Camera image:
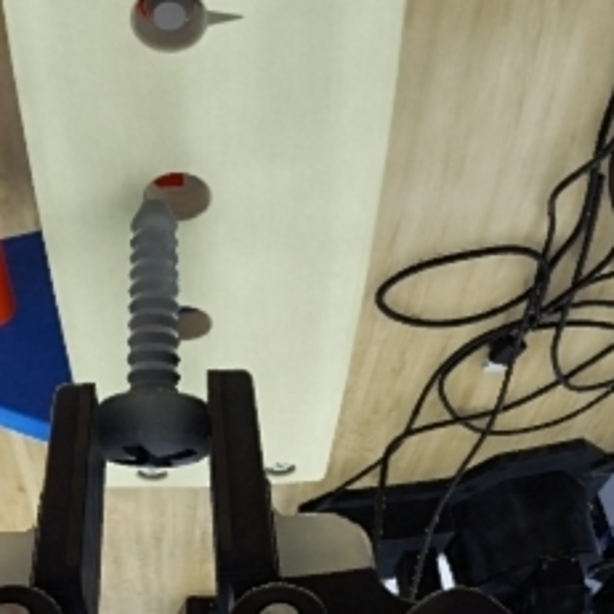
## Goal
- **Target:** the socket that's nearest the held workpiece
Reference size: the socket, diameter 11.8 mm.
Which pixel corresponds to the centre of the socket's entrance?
(177, 197)

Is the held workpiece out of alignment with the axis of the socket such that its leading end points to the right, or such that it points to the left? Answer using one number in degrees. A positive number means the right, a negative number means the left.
-1

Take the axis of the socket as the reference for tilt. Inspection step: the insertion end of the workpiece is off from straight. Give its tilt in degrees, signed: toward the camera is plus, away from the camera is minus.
13°

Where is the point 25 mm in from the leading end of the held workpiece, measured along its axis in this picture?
(153, 323)

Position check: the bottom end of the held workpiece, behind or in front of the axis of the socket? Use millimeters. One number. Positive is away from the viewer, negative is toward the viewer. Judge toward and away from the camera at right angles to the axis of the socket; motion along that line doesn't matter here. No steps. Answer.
0.2

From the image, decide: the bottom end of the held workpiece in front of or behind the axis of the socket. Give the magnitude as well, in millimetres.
Behind, 0.2 mm

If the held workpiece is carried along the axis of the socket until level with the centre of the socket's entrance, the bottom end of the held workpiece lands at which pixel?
(154, 197)

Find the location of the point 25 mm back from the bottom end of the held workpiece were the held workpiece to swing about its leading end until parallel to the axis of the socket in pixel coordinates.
(150, 305)

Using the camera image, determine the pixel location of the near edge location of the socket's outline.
(178, 174)

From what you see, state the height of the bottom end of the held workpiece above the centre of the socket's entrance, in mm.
2.7 mm

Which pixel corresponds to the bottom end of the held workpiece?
(154, 206)

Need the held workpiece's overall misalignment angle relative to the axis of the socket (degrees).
13°
